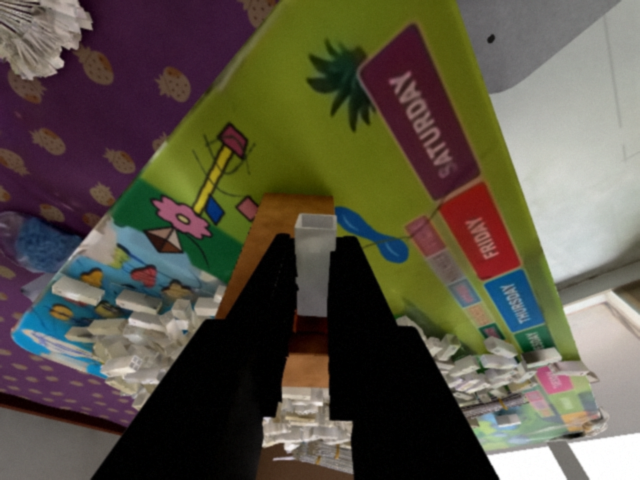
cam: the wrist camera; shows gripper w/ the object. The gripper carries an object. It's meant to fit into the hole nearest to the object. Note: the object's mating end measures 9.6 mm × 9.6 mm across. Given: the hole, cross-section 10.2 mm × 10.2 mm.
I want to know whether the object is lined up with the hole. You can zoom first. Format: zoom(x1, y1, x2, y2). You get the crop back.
zoom(250, 160, 450, 360)
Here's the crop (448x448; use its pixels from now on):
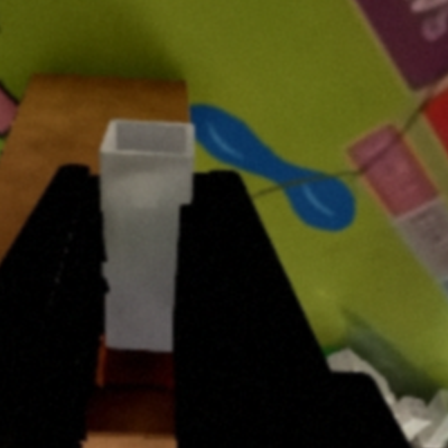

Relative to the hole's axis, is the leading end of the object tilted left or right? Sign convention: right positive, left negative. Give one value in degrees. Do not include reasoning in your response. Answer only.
1

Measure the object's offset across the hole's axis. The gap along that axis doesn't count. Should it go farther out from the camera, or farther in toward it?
Farther in toward the camera, 1.9 mm.

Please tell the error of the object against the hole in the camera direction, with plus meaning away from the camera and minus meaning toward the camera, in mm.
+1.9 mm

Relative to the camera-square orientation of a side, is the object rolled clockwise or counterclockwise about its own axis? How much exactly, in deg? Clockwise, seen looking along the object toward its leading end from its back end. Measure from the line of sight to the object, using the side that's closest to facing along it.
3° clockwise

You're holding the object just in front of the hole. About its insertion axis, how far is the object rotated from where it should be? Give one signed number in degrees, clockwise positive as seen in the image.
+3°

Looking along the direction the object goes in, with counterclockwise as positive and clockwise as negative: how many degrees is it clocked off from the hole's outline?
-3°

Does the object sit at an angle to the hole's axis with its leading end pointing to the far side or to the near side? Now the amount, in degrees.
11° to the near side

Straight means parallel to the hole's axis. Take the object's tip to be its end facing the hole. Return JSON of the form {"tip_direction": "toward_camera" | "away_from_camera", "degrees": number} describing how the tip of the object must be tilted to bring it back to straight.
{"tip_direction": "away_from_camera", "degrees": 11}
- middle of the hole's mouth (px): (138, 351)
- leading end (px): (143, 325)
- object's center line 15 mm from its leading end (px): (146, 224)
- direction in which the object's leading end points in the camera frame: [-0.04, 0.90, 0.44]
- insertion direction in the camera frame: [-0.06, 0.79, 0.61]
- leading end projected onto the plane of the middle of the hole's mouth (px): (142, 339)
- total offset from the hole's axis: 1.9 mm
